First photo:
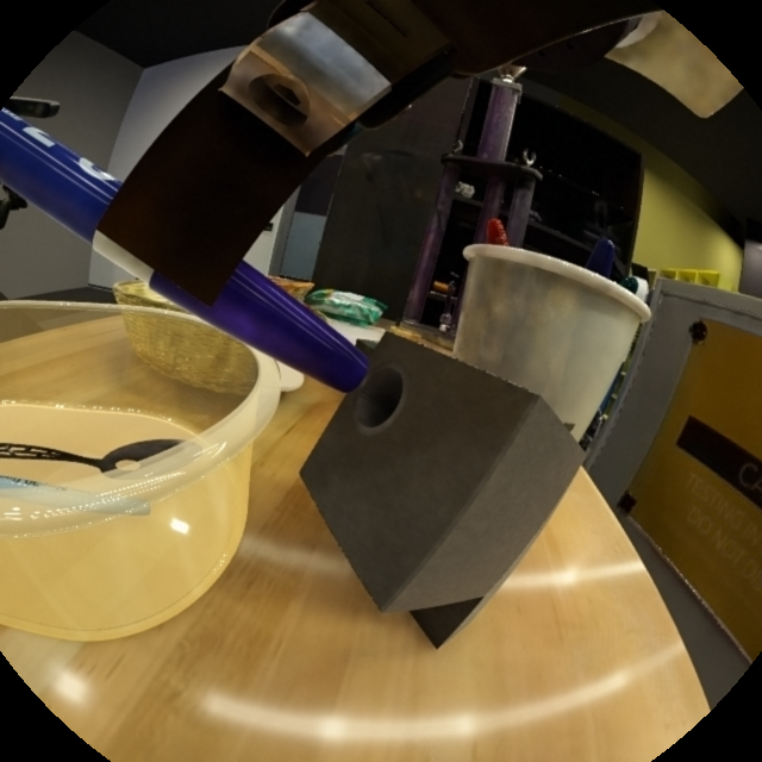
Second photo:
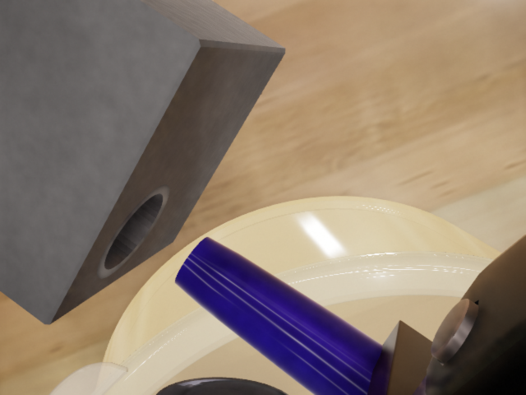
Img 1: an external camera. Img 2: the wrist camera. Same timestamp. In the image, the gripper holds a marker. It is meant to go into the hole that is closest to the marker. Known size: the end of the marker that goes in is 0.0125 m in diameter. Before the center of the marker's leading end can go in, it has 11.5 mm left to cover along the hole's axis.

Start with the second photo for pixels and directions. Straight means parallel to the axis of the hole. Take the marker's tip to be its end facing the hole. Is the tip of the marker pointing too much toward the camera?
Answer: No
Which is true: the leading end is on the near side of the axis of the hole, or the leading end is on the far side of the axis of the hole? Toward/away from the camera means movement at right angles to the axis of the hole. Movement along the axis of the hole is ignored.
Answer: near side
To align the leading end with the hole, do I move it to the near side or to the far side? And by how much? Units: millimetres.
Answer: 3.2 mm to the far side
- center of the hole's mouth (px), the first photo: (378, 397)
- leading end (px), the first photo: (352, 373)
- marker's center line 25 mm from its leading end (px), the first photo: (254, 310)
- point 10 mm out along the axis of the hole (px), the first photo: (347, 379)
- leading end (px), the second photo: (192, 260)
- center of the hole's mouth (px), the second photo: (134, 231)
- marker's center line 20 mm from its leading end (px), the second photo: (291, 330)
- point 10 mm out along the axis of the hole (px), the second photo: (181, 264)
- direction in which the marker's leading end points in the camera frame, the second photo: [-0.82, -0.55, 0.15]
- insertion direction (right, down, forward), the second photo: [-0.82, -0.56, 0.11]
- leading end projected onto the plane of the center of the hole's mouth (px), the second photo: (136, 220)
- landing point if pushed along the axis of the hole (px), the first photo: (389, 394)
